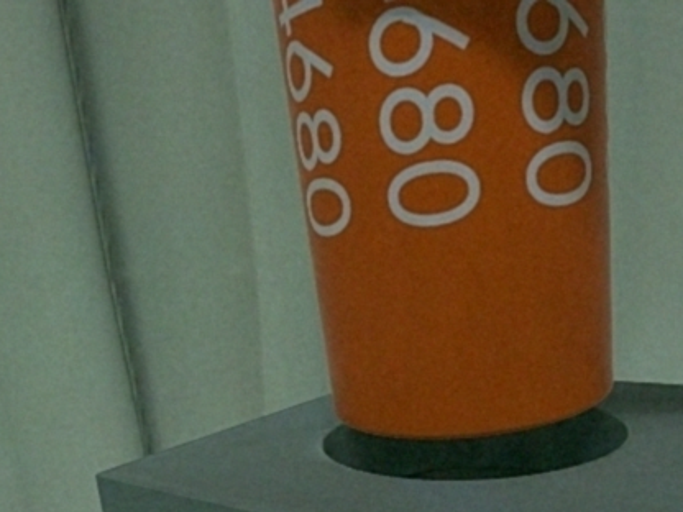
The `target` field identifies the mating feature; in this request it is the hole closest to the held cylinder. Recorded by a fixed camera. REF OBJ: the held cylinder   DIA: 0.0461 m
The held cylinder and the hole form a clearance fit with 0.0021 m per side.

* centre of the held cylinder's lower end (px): (469, 394)
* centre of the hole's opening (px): (470, 431)
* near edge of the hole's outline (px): (472, 480)
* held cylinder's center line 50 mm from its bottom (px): (440, 66)
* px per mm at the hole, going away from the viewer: 1.5
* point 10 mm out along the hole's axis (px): (468, 374)
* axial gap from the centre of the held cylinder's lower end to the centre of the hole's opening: 6.5 mm
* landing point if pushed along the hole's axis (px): (470, 431)
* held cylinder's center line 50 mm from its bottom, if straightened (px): (457, 67)
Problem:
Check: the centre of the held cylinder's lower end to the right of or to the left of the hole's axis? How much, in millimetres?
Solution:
right, 0.1 mm
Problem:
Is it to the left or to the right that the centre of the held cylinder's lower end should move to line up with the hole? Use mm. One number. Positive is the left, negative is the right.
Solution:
0.1
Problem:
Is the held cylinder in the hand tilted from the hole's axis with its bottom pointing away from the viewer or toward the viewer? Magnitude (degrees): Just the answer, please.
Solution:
away, 3°
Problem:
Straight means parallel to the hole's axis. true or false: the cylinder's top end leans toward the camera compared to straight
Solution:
true
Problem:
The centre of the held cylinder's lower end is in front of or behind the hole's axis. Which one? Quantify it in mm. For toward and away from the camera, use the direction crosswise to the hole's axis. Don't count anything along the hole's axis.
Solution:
behind, 0.2 mm
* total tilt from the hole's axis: 4°
